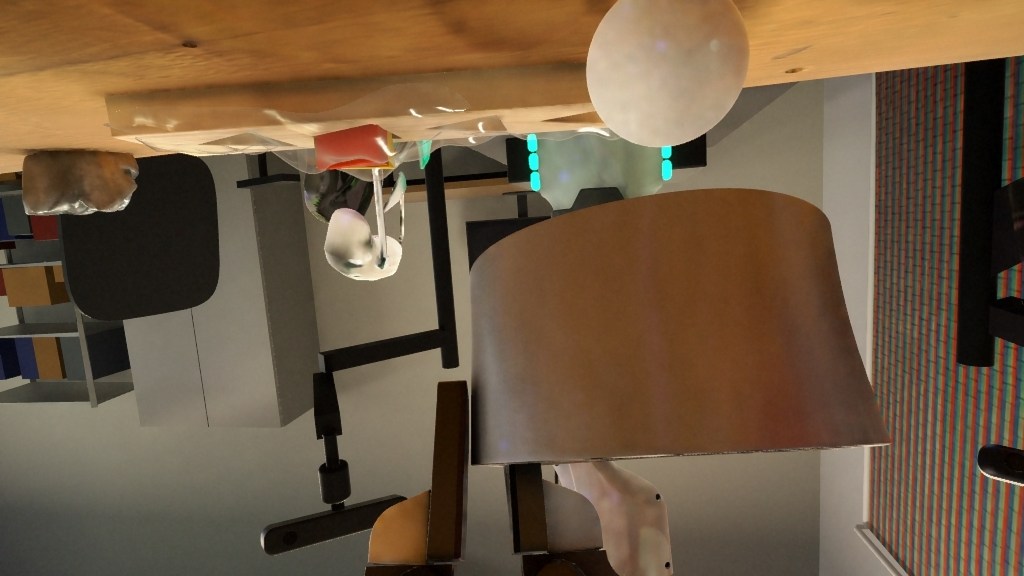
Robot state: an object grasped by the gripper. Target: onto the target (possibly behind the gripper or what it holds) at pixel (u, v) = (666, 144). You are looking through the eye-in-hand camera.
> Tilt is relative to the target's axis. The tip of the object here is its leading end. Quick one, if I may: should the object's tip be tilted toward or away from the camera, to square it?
Toward

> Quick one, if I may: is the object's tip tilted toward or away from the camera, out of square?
Away

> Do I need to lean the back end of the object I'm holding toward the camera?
No.

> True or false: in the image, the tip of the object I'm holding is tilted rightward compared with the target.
False

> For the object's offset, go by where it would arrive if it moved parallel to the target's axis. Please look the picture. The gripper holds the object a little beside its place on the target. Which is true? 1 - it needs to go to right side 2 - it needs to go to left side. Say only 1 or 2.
1
